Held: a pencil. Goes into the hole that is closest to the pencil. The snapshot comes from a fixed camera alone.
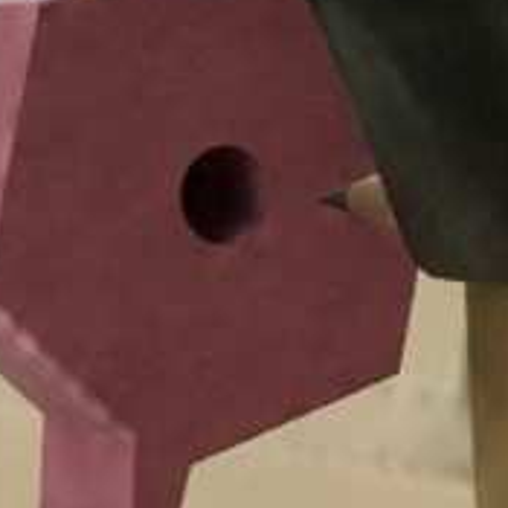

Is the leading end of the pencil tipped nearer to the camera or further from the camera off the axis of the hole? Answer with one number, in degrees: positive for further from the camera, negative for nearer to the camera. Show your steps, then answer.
Leading end at x=321, y=200
10 mm back along its center line: x=388, y=197
If it were straight, that would be at x=391, y=207
The difference has a component of 3.7 px nearer to the camera
At about 11.39 px/mm, that's 3.7 / 11.39 = 0.3 mm
Its rear end leans asin(0.3 / 10) = 2° that way, so its leading end points further from the camera
=> 2
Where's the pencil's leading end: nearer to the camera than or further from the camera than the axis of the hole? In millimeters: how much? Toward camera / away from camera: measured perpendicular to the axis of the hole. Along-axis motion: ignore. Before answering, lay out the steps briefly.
Leading end at x=321, y=200, hole at x=225, y=195
Gap along the axis ≈ 15.6 mm
Pushed straight in, it lands at x=222, y=191
Its miss has a component of 3.8 px nearer to the camera
Scale that way ≈ 10.61 px/mm
Offset = 3.8 / 10.61 = 0.4 mm
=> Nearer, 0.4 mm
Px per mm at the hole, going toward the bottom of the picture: 12.2
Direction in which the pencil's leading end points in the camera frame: [-0.43, 0.03, 0.90]
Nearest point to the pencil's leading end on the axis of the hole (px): x=324, y=205
